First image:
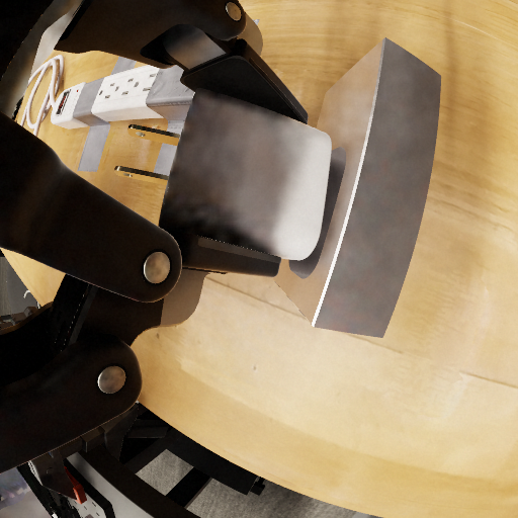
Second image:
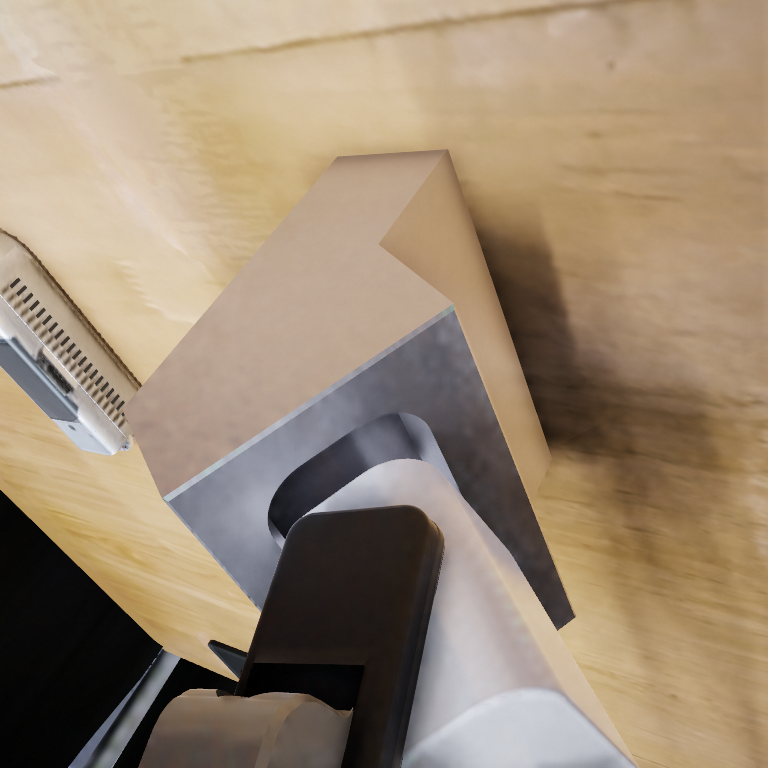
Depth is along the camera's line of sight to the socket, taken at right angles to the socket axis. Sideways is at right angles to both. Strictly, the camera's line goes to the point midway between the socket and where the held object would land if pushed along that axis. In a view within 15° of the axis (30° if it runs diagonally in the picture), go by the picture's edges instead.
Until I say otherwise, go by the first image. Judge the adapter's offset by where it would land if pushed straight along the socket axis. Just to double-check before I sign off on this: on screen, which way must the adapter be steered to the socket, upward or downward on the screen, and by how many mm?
Downward, 3.5 mm
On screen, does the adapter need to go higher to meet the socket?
No
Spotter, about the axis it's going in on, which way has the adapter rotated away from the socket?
Counterclockwise
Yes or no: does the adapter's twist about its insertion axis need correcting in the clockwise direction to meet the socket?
Yes
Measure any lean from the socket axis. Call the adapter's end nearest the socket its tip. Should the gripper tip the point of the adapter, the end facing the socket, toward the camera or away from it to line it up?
Toward the camera
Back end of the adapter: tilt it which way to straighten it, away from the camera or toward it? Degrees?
Away from the camera, 10°
